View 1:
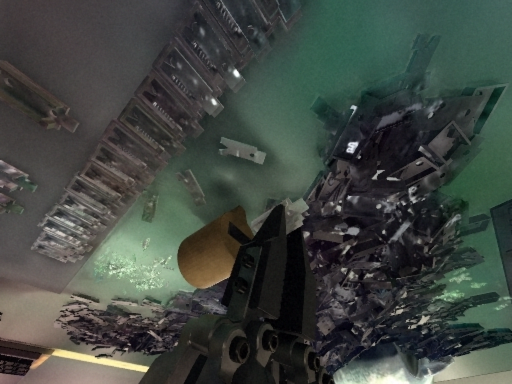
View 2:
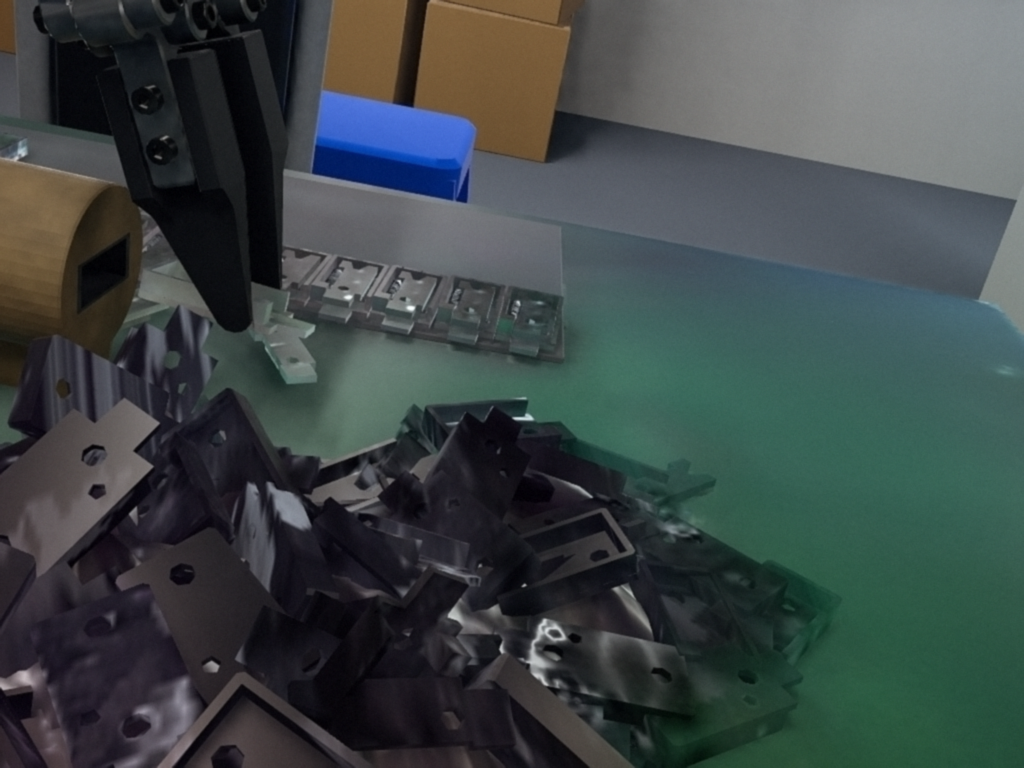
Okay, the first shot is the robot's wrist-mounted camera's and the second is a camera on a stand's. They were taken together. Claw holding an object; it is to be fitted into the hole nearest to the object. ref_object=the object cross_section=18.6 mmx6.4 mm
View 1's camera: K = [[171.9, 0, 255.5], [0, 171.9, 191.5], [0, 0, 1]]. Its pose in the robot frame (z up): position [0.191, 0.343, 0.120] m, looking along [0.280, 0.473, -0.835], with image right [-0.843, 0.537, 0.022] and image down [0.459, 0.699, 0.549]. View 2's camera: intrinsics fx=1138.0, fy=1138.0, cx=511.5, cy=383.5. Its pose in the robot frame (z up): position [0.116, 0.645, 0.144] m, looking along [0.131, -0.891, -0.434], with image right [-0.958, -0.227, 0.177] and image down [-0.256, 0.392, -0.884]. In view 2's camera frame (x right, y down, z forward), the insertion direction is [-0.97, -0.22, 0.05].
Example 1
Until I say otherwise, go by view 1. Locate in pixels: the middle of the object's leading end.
(258, 234)

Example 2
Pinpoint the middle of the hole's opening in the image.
(240, 237)

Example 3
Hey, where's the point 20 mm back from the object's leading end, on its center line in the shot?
(282, 219)

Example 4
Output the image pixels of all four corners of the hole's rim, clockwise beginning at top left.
(231, 223), (250, 239), (250, 250), (229, 233)

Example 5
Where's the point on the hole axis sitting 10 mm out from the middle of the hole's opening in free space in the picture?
(251, 230)

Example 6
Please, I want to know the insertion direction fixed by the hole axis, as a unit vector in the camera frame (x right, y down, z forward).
[-0.79, 0.52, 0.32]

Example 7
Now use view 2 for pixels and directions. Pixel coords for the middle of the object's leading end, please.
(155, 276)

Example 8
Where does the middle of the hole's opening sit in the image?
(104, 272)

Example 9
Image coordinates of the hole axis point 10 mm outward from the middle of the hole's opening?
(145, 281)

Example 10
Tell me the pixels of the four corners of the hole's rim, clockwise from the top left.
(81, 267), (126, 237), (125, 276), (81, 308)

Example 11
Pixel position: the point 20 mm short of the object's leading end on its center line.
(238, 300)

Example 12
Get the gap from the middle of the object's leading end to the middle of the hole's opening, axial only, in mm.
13.6

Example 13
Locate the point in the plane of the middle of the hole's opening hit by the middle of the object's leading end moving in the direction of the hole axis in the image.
(98, 263)

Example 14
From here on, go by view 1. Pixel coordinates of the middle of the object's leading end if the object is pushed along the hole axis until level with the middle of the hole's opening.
(243, 242)

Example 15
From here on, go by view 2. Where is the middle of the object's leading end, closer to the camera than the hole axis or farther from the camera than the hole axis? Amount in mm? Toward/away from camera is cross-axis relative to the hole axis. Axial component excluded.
3.9 mm closer

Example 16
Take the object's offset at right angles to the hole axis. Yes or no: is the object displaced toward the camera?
Yes

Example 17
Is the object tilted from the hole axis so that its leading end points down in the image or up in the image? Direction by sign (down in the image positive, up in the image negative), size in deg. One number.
-3

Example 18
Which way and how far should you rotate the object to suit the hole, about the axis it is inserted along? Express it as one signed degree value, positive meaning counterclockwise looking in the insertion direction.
+11°

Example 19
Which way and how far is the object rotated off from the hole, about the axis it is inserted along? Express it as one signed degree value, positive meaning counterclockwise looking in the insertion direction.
-11°

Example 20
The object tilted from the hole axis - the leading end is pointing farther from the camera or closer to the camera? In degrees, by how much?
2° closer

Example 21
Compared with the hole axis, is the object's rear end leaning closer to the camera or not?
no

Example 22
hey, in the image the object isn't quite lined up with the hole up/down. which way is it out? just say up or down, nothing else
up

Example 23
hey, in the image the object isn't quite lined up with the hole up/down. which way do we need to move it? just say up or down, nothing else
down

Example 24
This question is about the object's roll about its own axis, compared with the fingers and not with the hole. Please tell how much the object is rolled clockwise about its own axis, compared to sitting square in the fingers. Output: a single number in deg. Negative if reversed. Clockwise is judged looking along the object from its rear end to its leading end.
11

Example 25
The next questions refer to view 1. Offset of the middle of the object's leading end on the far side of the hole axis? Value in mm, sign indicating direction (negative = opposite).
-0.4
